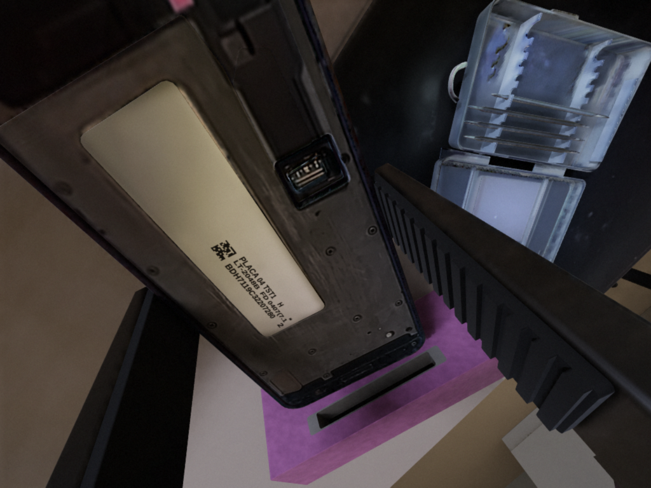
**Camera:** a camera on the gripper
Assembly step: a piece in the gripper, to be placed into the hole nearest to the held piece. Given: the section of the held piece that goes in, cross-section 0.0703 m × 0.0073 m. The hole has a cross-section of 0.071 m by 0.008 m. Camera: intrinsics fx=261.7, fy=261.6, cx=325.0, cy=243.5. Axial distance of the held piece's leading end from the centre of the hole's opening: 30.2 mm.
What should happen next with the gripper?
Swing the piece's tail end 8.9 degrees down in the image, pivoting on its leading end. Shift the piece 0.8 mm left and 1.3 mm up in the image. Then slide it straight in.
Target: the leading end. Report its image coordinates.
(357, 373)
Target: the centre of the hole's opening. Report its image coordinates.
(374, 389)
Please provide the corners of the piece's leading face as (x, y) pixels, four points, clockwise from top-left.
(296, 395), (413, 337), (421, 350), (298, 411)
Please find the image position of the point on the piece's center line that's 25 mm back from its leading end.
(336, 344)
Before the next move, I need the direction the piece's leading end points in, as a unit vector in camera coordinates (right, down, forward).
[0.40, 0.75, 0.53]
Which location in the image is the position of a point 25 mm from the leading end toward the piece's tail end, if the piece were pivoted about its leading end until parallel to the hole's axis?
(335, 353)
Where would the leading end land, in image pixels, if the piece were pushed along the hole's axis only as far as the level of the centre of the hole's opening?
(376, 392)
